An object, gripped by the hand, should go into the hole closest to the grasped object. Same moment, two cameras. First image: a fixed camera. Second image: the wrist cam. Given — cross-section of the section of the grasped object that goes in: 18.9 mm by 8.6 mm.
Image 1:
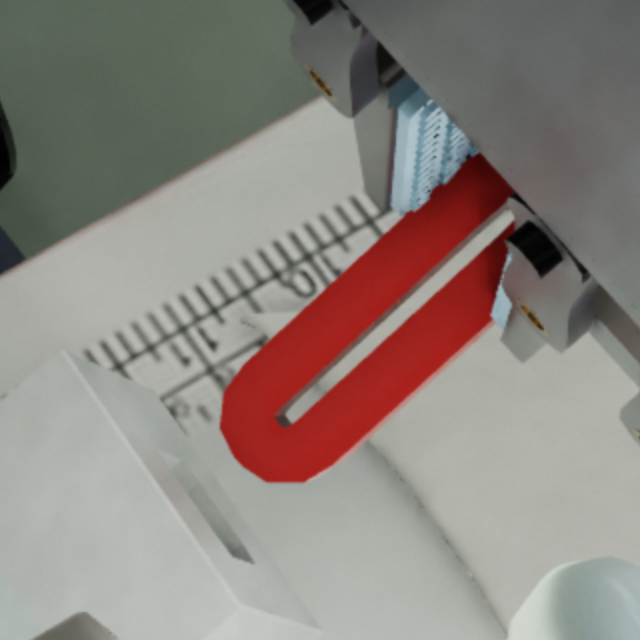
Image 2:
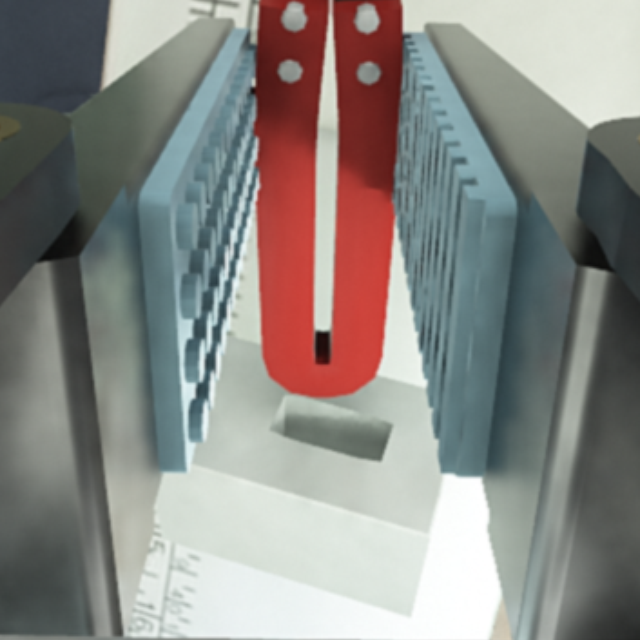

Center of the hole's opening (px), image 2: (331, 427)
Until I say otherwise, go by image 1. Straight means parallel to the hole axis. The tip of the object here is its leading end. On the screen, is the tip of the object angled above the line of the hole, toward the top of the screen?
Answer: No
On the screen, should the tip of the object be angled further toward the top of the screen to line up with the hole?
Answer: Yes
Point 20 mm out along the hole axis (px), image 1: (313, 416)
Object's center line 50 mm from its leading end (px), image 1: (504, 220)
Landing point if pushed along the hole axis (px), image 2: (319, 410)
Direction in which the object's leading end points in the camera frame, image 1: [-0.72, 0.67, 0.18]
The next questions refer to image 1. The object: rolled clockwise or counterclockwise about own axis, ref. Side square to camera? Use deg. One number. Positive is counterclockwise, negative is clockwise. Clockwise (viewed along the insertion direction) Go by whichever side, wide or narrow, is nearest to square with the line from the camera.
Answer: -6
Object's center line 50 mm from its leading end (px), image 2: (328, 119)
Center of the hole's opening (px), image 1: (206, 507)
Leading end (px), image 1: (243, 459)
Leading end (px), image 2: (321, 380)
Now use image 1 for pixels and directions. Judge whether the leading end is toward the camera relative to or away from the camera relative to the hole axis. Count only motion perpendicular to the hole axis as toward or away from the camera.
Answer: Away
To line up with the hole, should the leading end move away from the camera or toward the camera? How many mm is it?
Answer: Toward, 3.8 mm
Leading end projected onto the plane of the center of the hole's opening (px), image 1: (203, 493)
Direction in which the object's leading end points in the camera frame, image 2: [-0.03, 0.76, 0.65]
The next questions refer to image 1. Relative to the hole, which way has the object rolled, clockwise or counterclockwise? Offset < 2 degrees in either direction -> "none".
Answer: Counterclockwise
